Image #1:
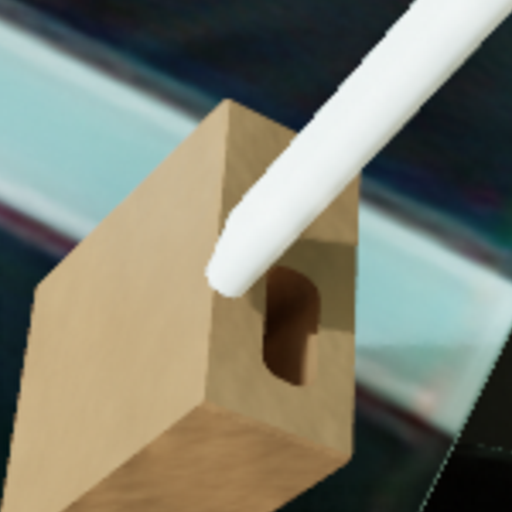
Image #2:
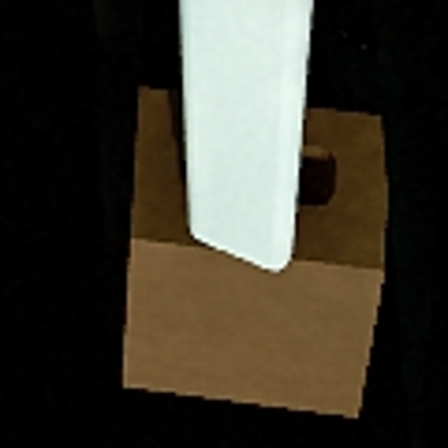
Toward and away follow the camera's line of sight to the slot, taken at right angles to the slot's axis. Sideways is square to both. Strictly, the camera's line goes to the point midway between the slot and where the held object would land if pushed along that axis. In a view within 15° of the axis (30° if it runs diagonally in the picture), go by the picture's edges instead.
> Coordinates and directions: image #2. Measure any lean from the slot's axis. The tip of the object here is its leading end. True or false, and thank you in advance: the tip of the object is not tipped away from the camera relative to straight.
False

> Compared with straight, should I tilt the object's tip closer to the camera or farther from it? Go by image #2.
Closer to the camera.

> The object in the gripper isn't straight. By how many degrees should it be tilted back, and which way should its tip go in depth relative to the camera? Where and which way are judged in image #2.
5°, tip toward the camera

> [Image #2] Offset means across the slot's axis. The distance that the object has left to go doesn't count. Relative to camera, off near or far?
Near

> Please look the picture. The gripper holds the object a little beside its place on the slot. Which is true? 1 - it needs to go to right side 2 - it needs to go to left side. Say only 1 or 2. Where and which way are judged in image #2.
1

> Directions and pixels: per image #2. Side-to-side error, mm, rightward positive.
-2.4 mm

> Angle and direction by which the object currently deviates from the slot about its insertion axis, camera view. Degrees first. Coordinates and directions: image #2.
15° clockwise
